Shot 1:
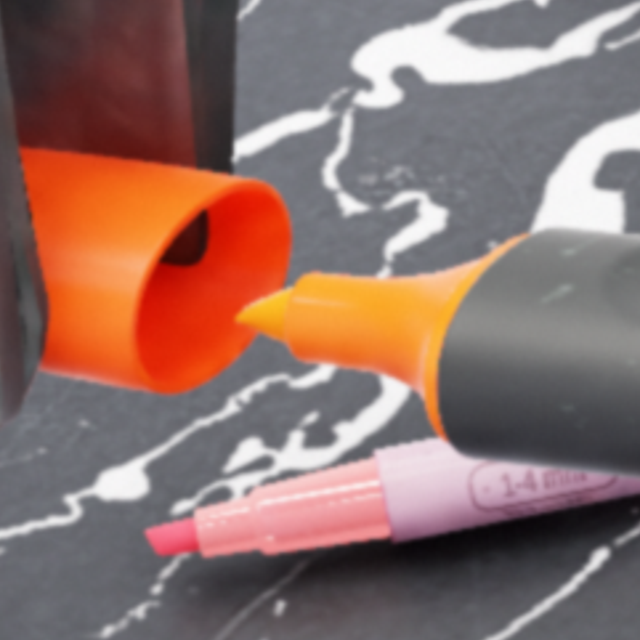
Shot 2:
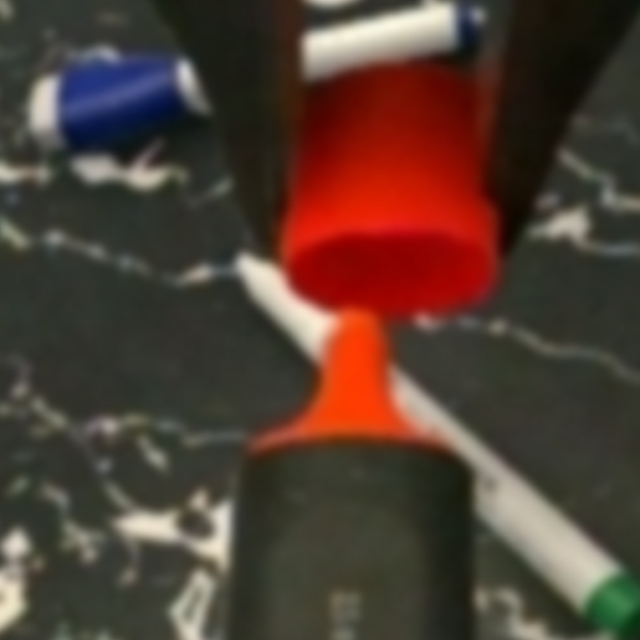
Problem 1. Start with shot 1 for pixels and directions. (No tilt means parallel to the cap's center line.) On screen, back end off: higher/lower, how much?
Higher, 3°

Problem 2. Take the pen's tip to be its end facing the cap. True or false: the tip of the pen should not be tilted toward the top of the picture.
False

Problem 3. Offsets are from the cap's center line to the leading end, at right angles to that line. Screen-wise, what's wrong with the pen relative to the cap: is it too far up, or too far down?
It's too far down on the screen.

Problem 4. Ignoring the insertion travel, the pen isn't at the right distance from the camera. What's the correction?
Move it farther from the camera.
